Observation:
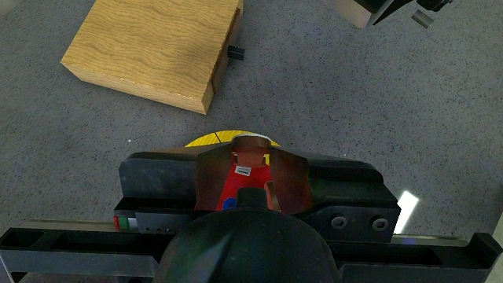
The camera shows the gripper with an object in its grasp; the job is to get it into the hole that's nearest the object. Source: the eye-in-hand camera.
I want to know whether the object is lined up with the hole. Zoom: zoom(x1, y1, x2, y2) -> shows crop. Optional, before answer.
zoom(190, 130, 290, 230)
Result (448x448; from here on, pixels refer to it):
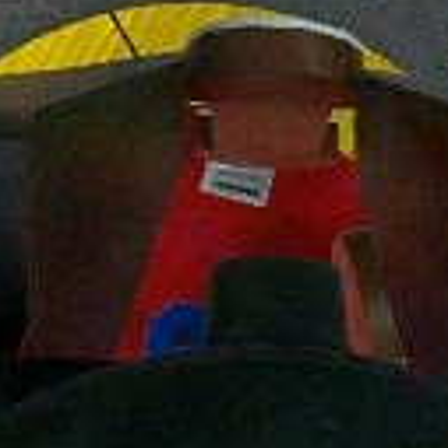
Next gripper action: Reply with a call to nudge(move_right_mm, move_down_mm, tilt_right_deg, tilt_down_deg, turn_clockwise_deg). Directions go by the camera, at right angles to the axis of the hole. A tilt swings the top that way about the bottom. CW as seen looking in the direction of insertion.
nudge(-5.6, 2.6, 1, 0, 12)
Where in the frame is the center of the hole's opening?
(237, 180)
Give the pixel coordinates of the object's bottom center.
(264, 164)
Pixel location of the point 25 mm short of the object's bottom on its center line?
(266, 138)
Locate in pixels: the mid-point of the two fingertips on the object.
(272, 79)
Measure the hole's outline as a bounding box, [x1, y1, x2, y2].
[206, 160, 267, 200]
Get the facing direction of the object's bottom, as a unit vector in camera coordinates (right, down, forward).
[-0.03, 0.29, 0.96]
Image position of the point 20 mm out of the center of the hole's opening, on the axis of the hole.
(237, 162)
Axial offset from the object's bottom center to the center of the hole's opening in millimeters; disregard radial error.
Unclear when looking along the axis: roughly 0 to 12 mm. A look from the side would help.
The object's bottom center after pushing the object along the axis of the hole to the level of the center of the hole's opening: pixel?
(263, 168)
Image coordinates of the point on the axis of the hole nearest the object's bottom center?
(237, 177)
